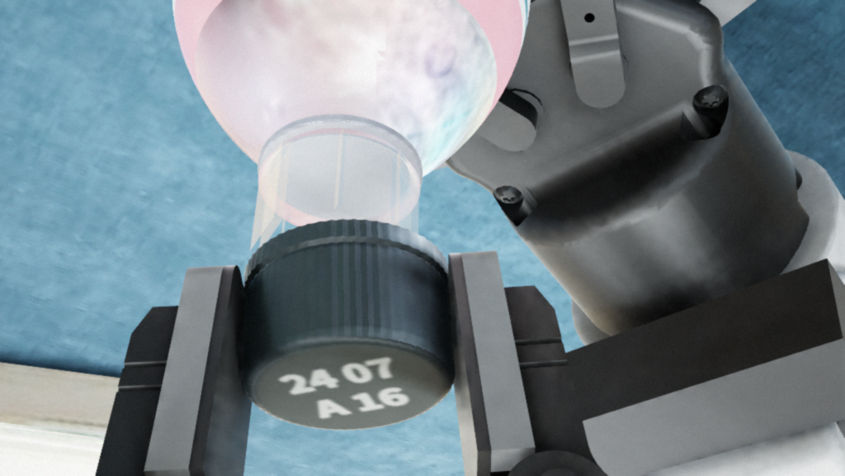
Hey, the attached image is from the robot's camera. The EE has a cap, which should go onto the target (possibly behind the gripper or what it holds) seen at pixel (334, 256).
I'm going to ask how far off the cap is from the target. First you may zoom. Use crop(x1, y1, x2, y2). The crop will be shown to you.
crop(140, 100, 490, 450)
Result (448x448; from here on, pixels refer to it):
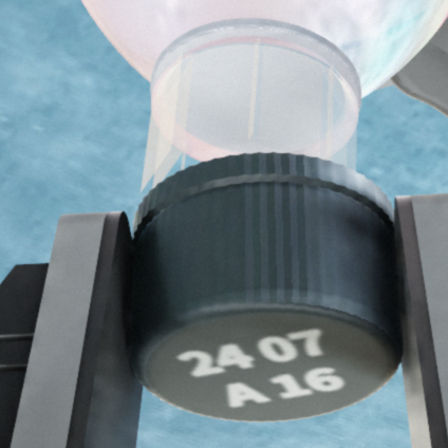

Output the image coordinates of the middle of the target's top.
[249, 200]

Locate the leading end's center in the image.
[265, 228]

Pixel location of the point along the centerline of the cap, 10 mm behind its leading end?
[267, 302]

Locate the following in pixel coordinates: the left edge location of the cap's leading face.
[132, 227]

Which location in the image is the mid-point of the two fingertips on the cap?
[266, 299]

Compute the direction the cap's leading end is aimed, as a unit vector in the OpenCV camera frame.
[-0.06, -0.82, 0.57]

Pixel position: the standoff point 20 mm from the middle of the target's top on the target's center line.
[239, 347]

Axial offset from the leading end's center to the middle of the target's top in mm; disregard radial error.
4.1 mm

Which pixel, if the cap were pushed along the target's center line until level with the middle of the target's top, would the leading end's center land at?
[267, 200]

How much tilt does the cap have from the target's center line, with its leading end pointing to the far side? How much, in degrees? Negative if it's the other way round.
-1

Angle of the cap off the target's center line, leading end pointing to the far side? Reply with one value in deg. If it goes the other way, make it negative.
-1

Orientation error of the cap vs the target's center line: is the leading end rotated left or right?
Left

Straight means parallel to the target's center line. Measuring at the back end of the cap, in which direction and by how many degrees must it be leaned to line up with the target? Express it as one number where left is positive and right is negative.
+4°
